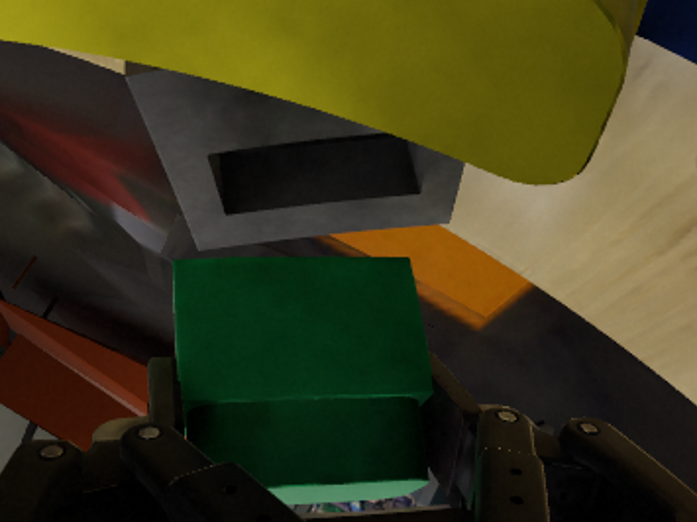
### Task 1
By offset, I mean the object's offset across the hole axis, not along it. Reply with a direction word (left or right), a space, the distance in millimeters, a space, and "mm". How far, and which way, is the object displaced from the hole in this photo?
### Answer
left 15 mm
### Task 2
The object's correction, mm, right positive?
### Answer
15 mm
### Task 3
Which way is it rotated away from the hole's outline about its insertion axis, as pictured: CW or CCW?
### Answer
CW
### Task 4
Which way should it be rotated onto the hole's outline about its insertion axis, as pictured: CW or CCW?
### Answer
CCW
